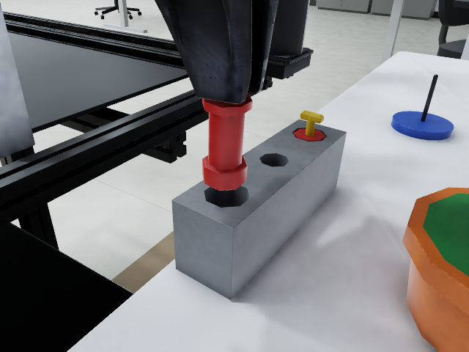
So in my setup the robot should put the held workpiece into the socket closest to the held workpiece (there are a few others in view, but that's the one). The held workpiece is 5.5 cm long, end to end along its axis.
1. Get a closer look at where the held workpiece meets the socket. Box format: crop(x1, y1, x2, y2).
crop(130, 60, 360, 290)
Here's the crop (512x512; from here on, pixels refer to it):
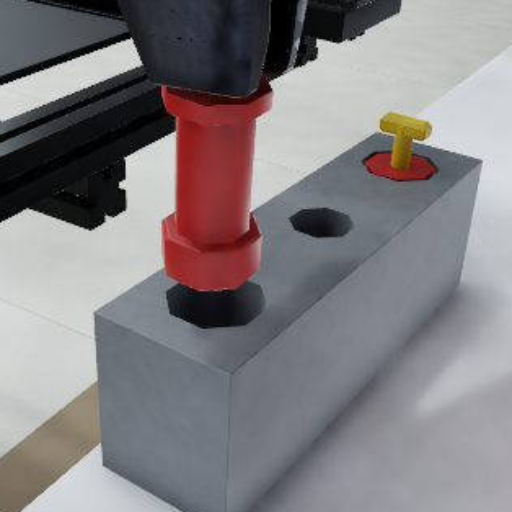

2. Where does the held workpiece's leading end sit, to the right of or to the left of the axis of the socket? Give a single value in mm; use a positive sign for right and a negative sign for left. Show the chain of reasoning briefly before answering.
Lower end at (209, 265), socket at (216, 299)
Gap along the axis ≈ 12.5 mm
Pushed straight in, it lands at (208, 315)
Its miss has a component of 7.1 px left
Scale that way ≈ 4.64 px/mm
Offset = 7.1 / 4.64 = 1.5 mm
=> -1.5

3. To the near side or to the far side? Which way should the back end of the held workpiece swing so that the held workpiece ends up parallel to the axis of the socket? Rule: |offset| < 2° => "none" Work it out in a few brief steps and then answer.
If it were straight, the held workpiece would be seen about 59° from end-on
It's seen about 55° from end-on
Its back end leans 59 - 55 = 4° to the near side, so its lower end points to the far side
=> far side

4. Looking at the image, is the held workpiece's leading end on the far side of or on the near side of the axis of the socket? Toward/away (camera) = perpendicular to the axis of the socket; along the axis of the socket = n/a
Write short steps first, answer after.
Lower end at (209, 265), socket at (216, 299)
Gap along the axis ≈ 12.5 mm
Pushed straight in, it lands at (208, 315)
Its miss has a component of 16.7 px to the near side
Scale that way ≈ 2.56 px/mm
Offset = 16.7 / 2.56 = 6.5 mm
=> near side
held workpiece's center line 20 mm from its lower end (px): (213, 179)
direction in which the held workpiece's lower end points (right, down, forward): [-0.05, 0.82, 0.57]
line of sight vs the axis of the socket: 57°
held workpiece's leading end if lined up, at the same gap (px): (217, 249)
